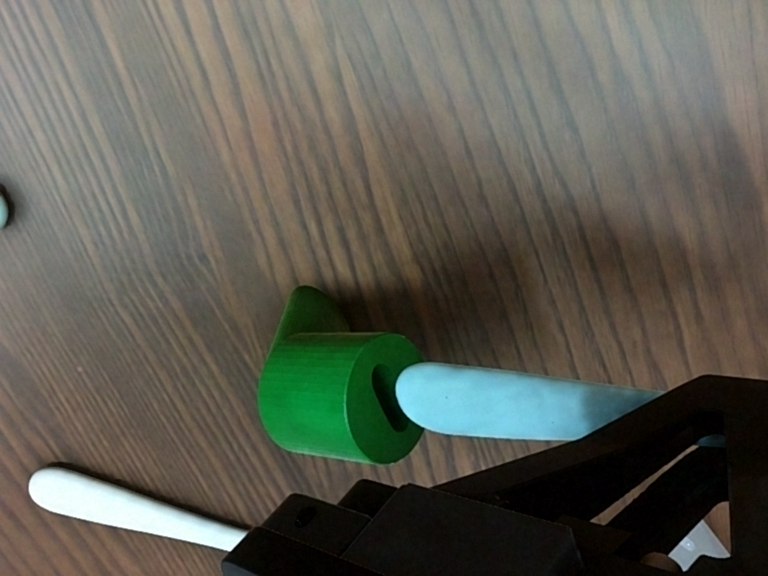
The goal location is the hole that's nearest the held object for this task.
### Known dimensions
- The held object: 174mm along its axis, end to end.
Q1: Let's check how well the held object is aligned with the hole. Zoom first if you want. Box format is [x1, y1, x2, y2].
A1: [240, 166, 650, 576]
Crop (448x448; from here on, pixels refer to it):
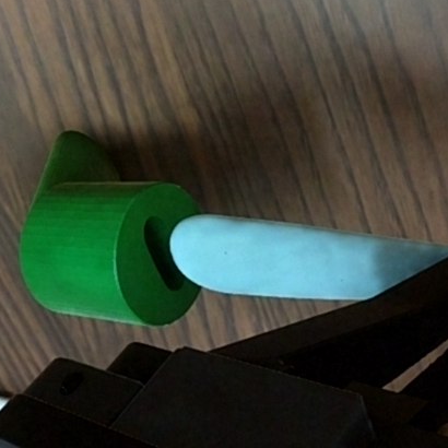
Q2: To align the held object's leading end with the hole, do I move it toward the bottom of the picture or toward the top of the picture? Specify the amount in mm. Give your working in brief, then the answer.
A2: Leading end at (174, 250), hole at (164, 253)
Gap along the axis ≈ 12.5 mm
Pushed straight in, it lands at (137, 247)
Its miss has a component of 4.3 px toward the top of the picture
Scale that way ≈ 3.81 px/mm
Offset = 4.3 / 3.81 = 1.1 mm
So: down, 1.1 mm
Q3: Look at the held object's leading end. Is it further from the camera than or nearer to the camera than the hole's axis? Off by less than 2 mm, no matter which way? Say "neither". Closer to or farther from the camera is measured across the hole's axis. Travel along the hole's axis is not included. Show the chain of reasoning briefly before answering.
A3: Leading end at (174, 250), hole at (164, 253)
Gap along the axis ≈ 12.5 mm
Pushed straight in, it lands at (137, 247)
Its miss has a component of 27.5 px nearer to the camera
Scale that way ≈ 2.5 px/mm
Offset = 27.5 / 2.5 = 11.0 mm
So: nearer
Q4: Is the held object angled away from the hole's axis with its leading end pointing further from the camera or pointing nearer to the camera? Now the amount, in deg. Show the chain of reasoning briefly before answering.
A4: If it were straight, the held object would be seen about 50° from end-on
It's seen about 57° from end-on
Its rear end leans 57 - 50 = 7° further from the camera, so its leading end points nearer to the camera
So: nearer, 7°
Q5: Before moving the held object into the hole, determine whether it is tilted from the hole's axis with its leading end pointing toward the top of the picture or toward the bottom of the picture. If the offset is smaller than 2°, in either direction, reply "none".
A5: none
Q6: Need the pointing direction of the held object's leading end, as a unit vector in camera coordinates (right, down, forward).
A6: [-0.82, 0.00, 0.57]
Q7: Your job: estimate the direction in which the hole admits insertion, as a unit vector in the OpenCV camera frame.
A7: [-0.75, 0.04, 0.66]
